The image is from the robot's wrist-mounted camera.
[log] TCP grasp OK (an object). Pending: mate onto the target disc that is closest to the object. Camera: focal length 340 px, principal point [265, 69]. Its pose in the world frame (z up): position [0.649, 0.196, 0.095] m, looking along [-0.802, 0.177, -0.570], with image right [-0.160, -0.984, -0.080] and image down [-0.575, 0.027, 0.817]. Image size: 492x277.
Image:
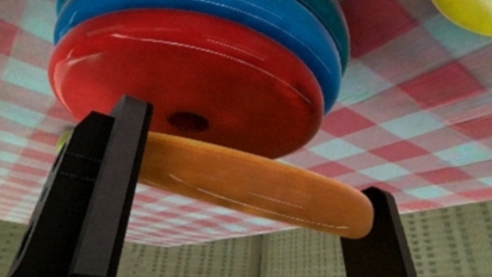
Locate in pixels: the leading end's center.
[242, 166]

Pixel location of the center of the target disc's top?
[189, 122]

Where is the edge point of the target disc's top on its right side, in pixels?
[312, 141]

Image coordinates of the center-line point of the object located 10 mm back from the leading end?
[234, 196]

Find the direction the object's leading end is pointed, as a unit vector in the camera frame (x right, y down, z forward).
[0.24, -0.90, 0.36]

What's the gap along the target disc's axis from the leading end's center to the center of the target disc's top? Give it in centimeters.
1.4 cm

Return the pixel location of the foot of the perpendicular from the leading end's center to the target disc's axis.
[180, 159]

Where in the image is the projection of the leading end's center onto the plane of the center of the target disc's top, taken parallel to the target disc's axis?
[246, 128]

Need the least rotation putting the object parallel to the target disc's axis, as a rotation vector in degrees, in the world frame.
[11, 11, 0]

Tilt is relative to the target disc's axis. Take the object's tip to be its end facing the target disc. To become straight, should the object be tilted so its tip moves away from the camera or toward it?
It should be tilted so its tip moves away from the camera.

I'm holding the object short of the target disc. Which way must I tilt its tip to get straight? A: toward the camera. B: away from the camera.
B

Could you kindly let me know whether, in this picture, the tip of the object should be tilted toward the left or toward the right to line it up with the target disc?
The tip should be tilted toward the left.

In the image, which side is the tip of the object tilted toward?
Right

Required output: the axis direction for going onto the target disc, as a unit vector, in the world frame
[0.00, 0.00, -1.00]

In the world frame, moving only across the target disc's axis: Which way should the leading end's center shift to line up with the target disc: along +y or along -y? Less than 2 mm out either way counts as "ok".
+y

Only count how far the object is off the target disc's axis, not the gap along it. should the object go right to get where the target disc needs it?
no

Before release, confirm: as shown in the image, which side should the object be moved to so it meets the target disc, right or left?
Left

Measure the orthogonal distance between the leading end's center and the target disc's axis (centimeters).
2.1
